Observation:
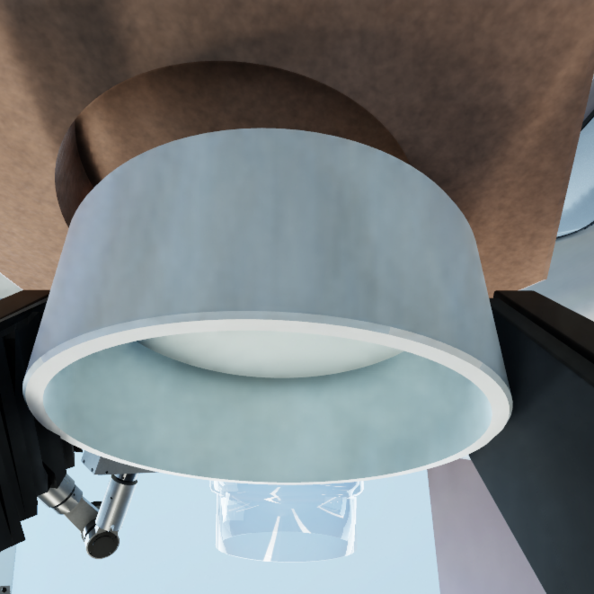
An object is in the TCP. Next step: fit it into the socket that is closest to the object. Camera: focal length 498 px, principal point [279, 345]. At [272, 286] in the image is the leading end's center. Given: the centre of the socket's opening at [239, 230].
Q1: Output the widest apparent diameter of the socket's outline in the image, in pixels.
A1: 366
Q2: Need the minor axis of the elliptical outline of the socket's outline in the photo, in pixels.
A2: 256
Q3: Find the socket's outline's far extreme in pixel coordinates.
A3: [237, 320]
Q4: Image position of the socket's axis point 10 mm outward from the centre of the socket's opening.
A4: [236, 269]
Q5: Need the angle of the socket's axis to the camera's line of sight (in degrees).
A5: 49
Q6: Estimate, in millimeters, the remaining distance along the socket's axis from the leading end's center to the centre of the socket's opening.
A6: 18 mm
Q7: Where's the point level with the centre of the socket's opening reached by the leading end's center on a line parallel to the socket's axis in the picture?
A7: [276, 209]
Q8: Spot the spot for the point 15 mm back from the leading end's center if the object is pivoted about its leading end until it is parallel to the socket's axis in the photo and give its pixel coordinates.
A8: [268, 361]
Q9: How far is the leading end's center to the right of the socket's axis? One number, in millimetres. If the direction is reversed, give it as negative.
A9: 7
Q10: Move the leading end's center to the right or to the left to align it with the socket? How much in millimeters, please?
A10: 7 mm left
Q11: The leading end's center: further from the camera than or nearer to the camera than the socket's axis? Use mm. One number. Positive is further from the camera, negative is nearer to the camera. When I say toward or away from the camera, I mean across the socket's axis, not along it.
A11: -7
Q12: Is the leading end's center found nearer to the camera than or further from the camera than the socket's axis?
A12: Nearer
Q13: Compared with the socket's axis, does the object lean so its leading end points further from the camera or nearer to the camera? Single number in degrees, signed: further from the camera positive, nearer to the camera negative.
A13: 0
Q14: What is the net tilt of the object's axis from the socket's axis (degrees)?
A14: 1
